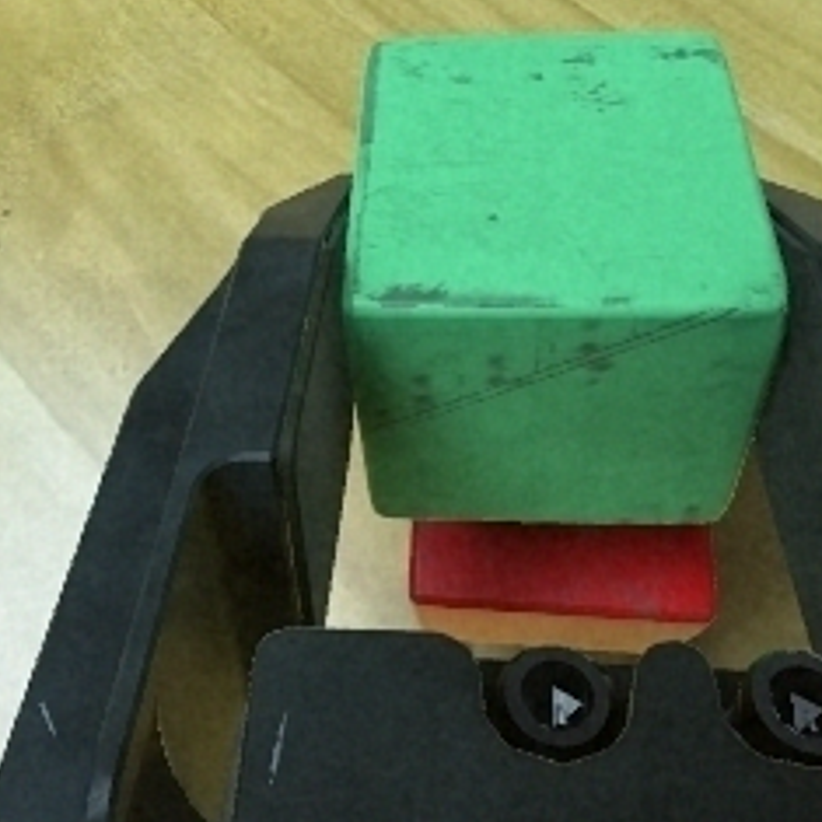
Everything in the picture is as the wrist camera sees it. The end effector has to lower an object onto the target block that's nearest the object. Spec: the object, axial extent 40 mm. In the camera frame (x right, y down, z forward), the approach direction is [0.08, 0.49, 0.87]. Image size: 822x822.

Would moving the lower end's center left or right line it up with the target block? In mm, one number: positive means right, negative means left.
4.8

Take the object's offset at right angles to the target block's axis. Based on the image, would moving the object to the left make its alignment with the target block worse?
Yes

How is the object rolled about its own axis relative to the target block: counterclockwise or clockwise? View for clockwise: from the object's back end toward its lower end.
Counterclockwise

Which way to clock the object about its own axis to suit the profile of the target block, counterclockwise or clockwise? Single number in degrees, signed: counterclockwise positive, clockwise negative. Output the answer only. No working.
-2

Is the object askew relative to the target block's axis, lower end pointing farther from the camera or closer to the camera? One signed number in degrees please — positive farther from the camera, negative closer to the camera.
-15

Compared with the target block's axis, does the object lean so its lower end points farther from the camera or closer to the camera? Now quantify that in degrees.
Closer, 15°

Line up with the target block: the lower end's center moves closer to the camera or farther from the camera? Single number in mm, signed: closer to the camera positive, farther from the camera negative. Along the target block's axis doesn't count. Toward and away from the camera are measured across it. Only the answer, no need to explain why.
4.5

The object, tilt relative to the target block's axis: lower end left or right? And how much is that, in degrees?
Right, 4°

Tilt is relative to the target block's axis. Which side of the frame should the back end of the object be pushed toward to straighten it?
Right
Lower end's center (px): (537, 378)
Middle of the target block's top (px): (559, 457)
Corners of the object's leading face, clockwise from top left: (387, 258), (676, 257), (727, 530), (370, 524)
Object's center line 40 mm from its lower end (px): (551, 151)
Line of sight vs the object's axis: 34°
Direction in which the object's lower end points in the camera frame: [0.07, 0.71, 0.70]
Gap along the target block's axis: 17.0 mm
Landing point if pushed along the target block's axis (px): (531, 418)
